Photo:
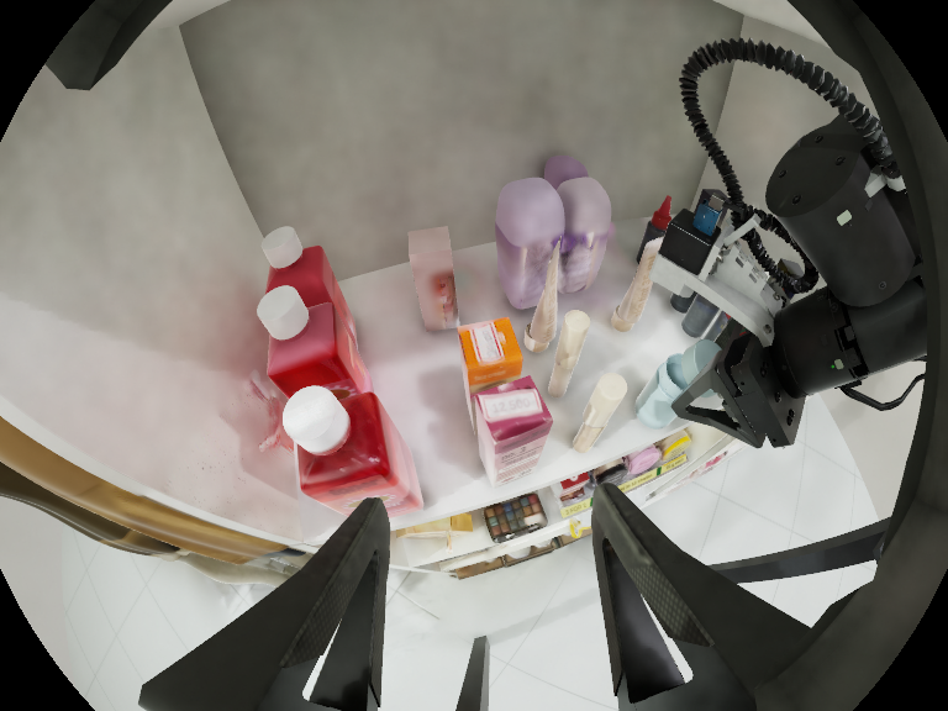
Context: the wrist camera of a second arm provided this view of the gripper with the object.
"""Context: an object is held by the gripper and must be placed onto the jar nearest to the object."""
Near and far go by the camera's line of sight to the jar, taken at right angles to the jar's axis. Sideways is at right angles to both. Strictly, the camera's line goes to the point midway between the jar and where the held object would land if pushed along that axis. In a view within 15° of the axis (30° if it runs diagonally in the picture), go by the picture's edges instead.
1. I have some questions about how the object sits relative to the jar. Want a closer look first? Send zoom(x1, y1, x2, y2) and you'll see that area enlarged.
zoom(620, 330, 750, 460)
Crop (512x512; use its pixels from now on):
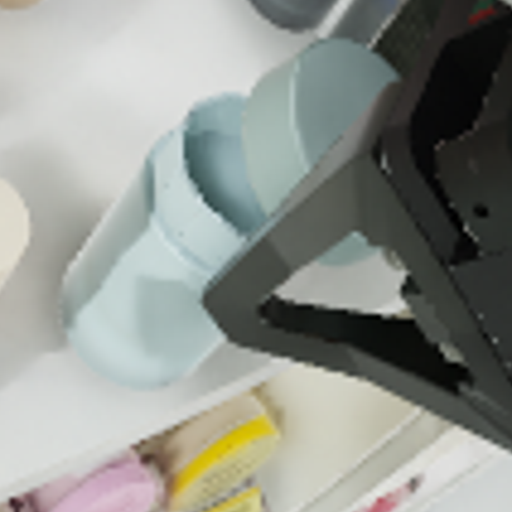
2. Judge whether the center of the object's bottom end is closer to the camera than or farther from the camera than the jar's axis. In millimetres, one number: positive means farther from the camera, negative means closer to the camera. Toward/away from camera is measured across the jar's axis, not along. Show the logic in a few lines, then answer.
Bottom at (313,166), jar at (253,166)
Gap along the axis ≈ 9.7 mm
Pushed straight on, it lands at (292,191)
Its miss has a component of 6.7 px farther from the camera
Scale that way ≈ 3.6 px/mm
Offset = 6.7 / 3.6 = 1.9 mm
So: 1.9
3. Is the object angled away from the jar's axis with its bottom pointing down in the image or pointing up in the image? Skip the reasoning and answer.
up
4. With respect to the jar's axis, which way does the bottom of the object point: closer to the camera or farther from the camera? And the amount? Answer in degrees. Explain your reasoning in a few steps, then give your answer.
Bottom at (313,166)
10 mm back along its center line: (348,148)
If it were straight, that would be at (336,138)
The difference has a component of 2.1 px farther from the camera
At about 3.61 px/mm, that's 2.1 / 3.61 = 0.6 mm
Its upper end leans asin(0.6 / 10) = 3° that way, so its bottom points closer to the camera
So: closer, 3°
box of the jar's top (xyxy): [177, 92, 327, 244]
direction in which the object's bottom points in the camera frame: [-0.20, 0.37, 0.91]
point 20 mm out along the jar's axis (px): (296,110)
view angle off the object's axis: 51°
